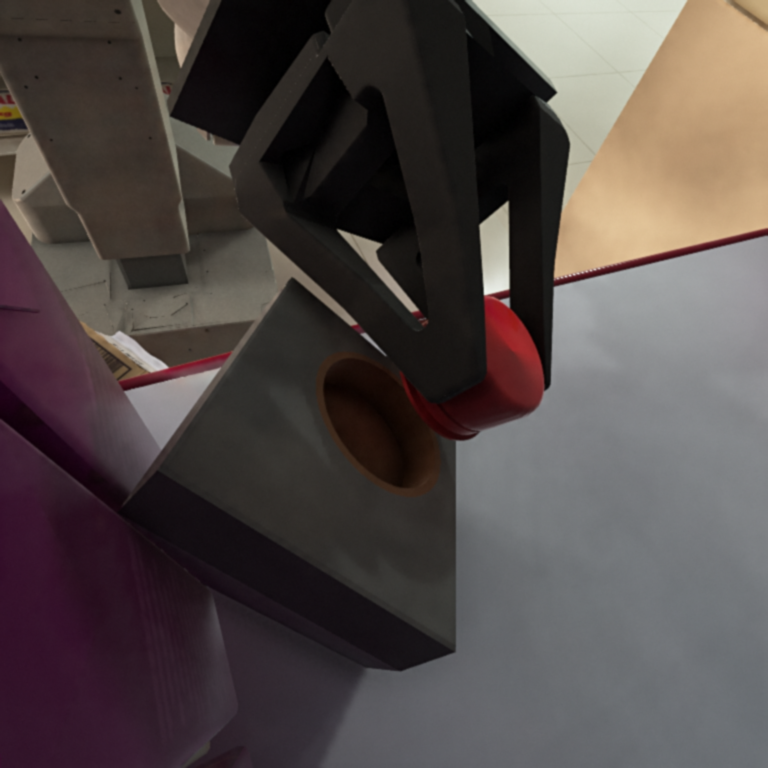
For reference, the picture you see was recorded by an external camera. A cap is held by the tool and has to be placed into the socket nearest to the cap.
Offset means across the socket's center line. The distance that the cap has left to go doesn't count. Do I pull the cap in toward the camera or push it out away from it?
Pull it in toward the camera, 8.2 mm.
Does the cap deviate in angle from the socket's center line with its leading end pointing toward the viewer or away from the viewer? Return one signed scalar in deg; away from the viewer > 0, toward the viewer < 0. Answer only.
+11
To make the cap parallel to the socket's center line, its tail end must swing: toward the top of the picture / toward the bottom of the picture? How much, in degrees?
up, 10 degrees
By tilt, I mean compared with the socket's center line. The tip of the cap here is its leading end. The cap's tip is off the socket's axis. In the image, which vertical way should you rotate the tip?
Down
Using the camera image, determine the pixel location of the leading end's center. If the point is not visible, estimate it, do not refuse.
(442, 380)
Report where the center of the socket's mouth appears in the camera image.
(383, 419)
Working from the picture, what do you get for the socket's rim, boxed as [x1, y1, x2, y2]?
[323, 358, 434, 487]
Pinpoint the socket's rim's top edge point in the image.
(338, 360)
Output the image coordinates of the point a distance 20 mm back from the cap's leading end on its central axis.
(508, 350)
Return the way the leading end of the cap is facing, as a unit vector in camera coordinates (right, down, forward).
[-0.68, 0.34, 0.65]
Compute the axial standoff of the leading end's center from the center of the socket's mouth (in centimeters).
1.64 cm
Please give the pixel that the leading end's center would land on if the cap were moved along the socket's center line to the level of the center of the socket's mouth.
(398, 413)
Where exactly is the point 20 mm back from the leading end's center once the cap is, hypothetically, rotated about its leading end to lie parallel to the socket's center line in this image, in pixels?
(504, 333)
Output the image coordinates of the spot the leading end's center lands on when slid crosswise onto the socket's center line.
(428, 384)
